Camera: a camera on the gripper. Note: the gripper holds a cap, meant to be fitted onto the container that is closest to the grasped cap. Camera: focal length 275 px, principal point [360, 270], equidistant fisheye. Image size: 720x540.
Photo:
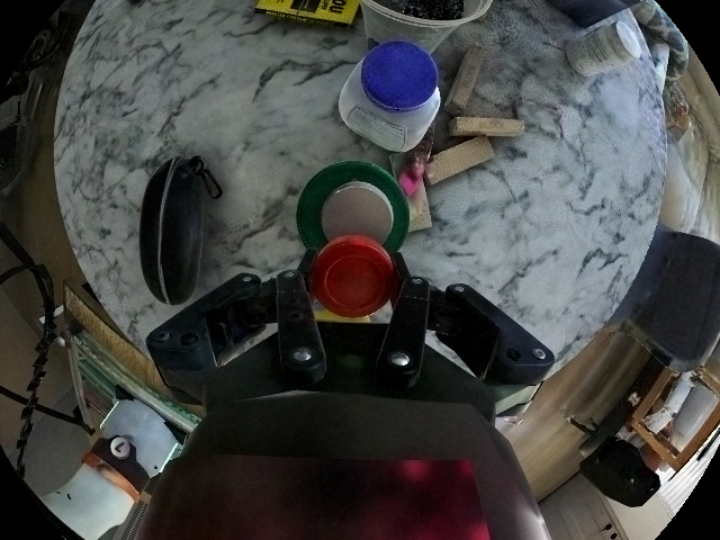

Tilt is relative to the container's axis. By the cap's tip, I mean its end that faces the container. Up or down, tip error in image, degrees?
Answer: Up 5°

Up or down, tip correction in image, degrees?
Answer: Down 5°

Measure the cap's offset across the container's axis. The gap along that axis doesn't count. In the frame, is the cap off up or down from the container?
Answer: down

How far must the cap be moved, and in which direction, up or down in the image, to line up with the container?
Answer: 27.0 mm up

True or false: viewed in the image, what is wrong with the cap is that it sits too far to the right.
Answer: False
